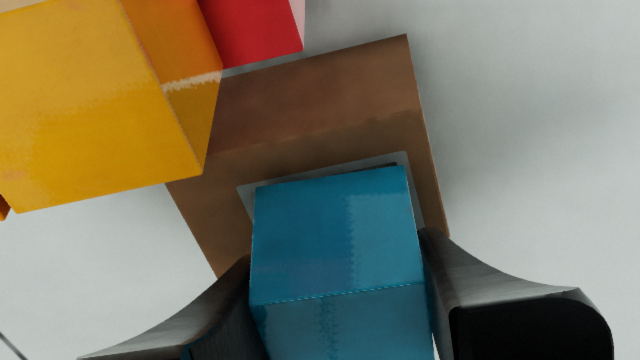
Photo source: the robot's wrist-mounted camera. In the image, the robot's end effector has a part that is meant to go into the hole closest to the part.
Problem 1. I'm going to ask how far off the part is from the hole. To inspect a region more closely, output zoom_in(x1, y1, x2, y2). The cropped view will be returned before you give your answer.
zoom_in(120, 20, 460, 360)
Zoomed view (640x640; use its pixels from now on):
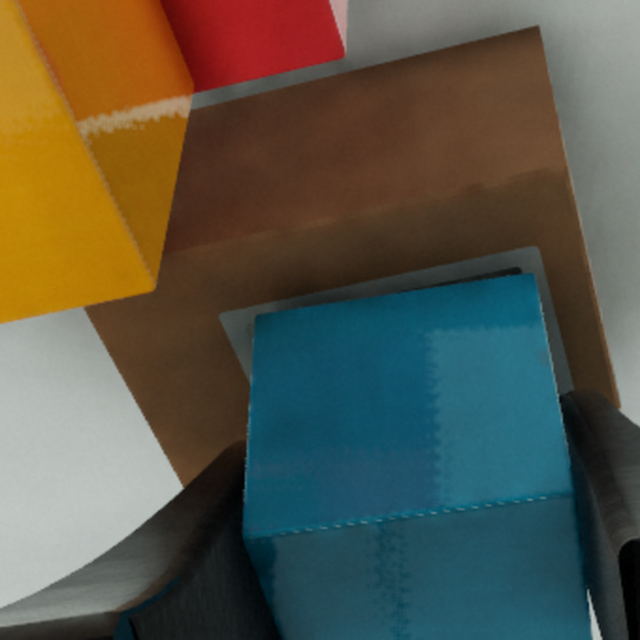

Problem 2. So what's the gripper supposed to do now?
Roll the part 5° counterclockwise, as seen from its tail end. Shift the part 3.5 mm to the far side. Then guide it straight in.

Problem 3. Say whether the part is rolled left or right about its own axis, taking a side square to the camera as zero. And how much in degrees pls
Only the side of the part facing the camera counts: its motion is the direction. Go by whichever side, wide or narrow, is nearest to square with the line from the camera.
left, 6°
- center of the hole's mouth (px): (415, 394)
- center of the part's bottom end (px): (414, 389)
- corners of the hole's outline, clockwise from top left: (243, 324), (520, 265), (571, 457), (325, 503)
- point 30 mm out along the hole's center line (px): (421, 552)
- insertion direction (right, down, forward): [0.00, -0.65, 0.76]
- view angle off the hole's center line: 45°
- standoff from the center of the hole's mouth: 2.5 mm
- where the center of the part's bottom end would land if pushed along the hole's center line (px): (414, 377)
